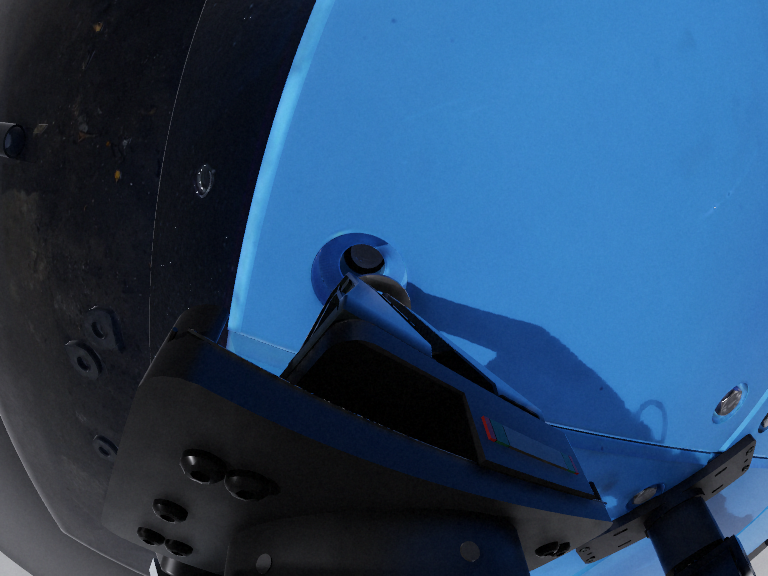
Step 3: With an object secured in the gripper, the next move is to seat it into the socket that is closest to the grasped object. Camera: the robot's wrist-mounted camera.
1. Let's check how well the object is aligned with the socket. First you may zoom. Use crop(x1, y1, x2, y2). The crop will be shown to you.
crop(250, 210, 470, 430)
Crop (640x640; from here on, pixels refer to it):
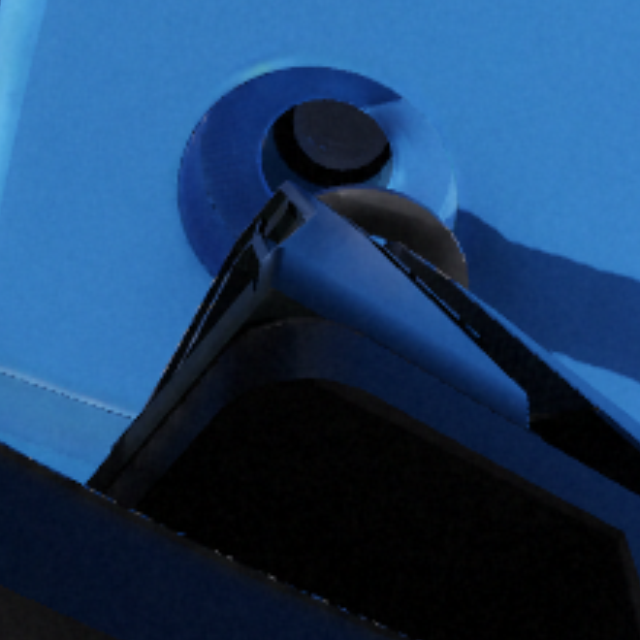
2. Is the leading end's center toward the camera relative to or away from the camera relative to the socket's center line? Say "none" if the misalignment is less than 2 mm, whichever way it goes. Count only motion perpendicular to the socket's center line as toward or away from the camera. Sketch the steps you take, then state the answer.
Leading end at x=359, y=285, socket at x=315, y=202
Gap along the axis ≈ 9.5 mm
Pushed straight in, it lands at x=363, y=255
Its miss has a component of 42.5 px away from the camera
Scale that way ≈ 6.28 px/mm
Offset = 42.5 / 6.28 = 6.8 mm
Answer: Away
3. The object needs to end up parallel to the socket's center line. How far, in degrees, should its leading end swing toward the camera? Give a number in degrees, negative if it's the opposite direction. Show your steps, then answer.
If it were straight, the object would be seen about 28° from end-on
It's seen about 26° from end-on
Its tail end leans 28 - 26 = 2° toward the camera, so its leading end points away from the camera
Answer: 2
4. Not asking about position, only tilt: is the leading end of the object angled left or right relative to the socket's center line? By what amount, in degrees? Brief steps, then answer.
Leading end at x=359, y=285
10 mm back along its center line: x=357, y=319
If it were straight, that would be at x=353, y=322
The difference has a component of 3.3 px right
At about 7.74 px/mm, that's 3.3 / 7.74 = 0.4 mm
Its tail end leans asin(0.4 / 10) = 2° that way, so its leading end points left
Answer: 2° left
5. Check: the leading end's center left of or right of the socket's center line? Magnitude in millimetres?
8.2 mm right
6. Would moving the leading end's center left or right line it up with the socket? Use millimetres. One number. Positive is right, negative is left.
-8.2
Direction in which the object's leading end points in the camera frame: [-0.01, -0.38, 0.92]
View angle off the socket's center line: 24°
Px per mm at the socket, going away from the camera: 6.4
